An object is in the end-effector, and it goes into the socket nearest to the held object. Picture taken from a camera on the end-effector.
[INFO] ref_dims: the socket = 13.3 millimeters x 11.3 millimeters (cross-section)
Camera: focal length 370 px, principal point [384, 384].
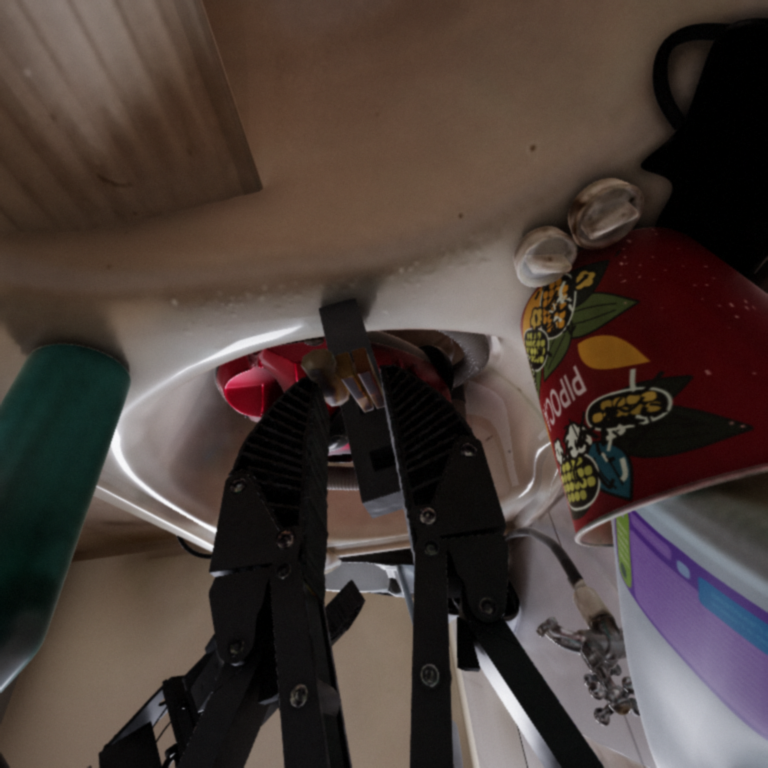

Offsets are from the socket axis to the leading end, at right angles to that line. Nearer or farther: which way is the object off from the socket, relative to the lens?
Nearer

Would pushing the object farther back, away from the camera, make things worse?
No

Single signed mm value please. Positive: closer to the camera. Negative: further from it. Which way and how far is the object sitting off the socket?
10

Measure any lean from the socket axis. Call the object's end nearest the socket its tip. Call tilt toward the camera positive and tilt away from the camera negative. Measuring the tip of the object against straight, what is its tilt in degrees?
-17°

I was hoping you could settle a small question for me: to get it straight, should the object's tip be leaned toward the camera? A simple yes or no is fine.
Yes

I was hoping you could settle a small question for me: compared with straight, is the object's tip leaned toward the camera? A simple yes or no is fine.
No

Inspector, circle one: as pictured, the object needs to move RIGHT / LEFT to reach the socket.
Left

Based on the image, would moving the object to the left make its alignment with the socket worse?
No

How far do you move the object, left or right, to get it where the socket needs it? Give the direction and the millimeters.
3 mm left

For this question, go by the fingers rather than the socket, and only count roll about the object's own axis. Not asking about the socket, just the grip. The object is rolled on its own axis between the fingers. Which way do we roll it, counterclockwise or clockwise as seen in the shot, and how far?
Clockwise, 7°

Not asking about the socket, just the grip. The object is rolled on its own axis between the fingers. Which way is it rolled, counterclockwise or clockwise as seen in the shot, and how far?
Counterclockwise, 7°
